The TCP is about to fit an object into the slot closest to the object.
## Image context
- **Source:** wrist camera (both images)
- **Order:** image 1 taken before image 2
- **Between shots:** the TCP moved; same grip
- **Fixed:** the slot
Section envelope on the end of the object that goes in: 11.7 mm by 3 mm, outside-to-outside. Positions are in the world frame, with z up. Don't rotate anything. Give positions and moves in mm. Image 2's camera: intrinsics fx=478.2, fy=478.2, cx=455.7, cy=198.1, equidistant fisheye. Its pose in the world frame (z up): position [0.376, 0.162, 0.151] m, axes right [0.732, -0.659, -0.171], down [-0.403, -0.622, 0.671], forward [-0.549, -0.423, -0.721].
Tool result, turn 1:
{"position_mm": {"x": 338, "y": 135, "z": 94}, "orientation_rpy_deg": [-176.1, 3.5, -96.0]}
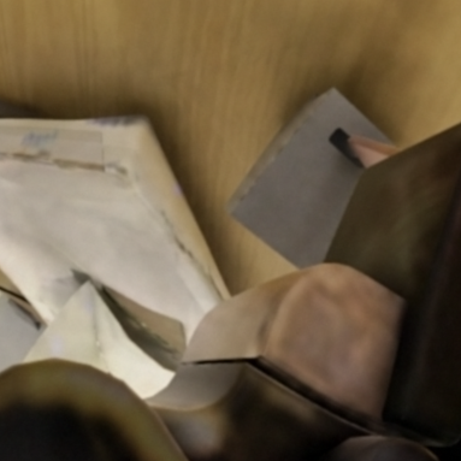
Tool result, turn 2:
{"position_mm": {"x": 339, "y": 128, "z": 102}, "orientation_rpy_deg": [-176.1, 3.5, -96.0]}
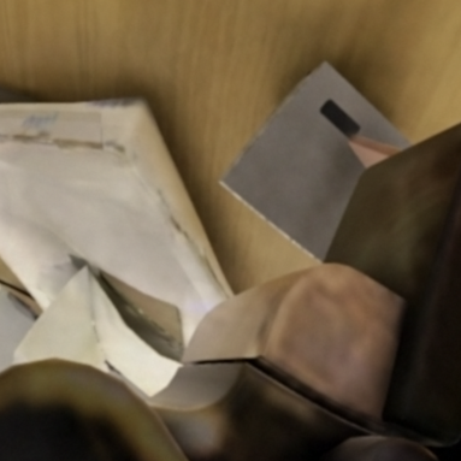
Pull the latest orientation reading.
[-176.1, 3.5, -96.0]
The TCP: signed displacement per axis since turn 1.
{"x": 1, "y": -7, "z": 8}
